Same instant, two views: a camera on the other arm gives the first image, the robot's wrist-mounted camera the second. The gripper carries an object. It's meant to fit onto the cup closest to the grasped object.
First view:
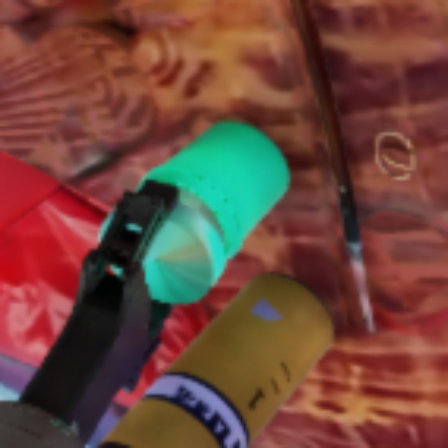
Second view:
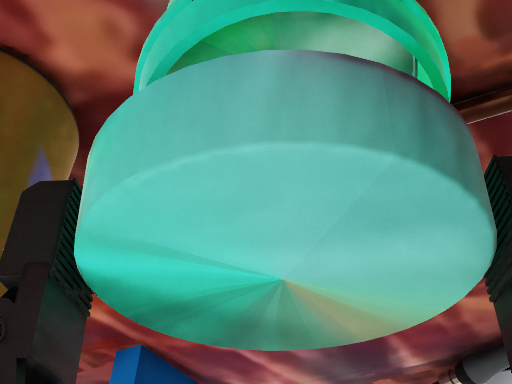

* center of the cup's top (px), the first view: [180, 224]
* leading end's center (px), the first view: [166, 241]
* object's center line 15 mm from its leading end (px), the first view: [155, 258]
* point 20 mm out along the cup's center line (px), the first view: [160, 243]
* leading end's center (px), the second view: [280, 200]
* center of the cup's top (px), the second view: [292, 145]
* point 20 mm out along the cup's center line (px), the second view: [296, 222]
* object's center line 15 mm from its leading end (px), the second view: [283, 277]
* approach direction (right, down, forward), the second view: [0.01, -0.71, 0.71]
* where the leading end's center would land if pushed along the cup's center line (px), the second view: [278, 147]
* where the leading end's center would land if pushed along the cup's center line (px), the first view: [181, 227]

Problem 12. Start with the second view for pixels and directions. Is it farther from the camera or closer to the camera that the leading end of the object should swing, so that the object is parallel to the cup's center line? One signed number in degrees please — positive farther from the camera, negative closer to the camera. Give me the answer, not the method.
9

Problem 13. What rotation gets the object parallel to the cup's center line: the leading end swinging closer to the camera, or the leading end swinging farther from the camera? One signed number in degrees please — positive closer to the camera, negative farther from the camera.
-9

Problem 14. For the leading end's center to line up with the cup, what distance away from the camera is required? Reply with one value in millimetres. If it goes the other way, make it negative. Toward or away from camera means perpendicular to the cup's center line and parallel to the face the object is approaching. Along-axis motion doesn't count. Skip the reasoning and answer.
-0.4

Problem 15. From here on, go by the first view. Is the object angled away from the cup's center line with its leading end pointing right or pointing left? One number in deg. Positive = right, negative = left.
-8

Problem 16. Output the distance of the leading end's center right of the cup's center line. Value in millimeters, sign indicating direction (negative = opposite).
1.6
